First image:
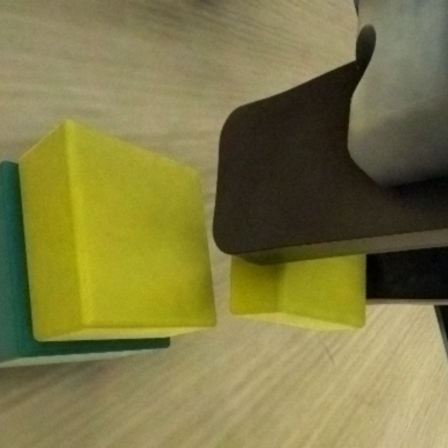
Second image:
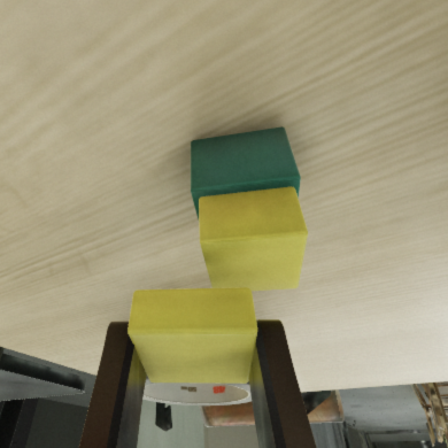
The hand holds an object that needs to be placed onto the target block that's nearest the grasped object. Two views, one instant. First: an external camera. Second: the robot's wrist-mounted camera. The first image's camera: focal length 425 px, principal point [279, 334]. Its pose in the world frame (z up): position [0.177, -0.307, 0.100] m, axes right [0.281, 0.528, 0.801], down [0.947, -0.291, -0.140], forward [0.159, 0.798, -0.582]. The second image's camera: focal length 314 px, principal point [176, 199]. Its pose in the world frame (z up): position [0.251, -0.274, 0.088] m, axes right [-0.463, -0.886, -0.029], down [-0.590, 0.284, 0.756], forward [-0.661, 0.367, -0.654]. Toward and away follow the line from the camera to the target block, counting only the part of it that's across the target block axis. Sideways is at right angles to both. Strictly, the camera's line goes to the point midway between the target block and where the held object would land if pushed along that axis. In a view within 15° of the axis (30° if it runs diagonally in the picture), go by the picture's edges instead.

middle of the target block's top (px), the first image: [153, 235]
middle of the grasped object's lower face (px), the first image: [281, 238]
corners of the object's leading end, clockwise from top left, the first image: [232, 120], [321, 183], [319, 331], [225, 315]
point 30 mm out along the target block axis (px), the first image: [295, 173]
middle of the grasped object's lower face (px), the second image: [195, 319]
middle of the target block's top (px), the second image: [254, 268]
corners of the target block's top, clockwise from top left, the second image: [198, 243], [310, 233], [299, 289], [213, 294]
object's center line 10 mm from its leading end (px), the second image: [195, 357]
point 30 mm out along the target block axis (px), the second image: [271, 384]
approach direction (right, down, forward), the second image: [0.03, -0.76, 0.65]
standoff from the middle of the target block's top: 14.7 mm
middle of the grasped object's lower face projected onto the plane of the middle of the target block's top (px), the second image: [194, 270]
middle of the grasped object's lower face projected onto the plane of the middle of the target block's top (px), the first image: [224, 258]

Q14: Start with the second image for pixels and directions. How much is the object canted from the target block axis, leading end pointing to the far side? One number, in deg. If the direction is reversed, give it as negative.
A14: 6

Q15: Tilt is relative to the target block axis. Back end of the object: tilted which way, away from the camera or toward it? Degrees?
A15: Toward the camera, 6°

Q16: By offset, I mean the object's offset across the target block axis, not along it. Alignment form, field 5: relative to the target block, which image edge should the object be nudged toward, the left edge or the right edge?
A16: Right edge

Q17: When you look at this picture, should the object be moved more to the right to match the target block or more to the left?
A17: right

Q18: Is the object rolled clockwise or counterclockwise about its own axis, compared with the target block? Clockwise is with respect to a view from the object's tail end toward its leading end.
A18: clockwise

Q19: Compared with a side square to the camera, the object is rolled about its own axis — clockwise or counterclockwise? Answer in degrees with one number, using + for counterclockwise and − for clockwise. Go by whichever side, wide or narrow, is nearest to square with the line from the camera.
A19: 3
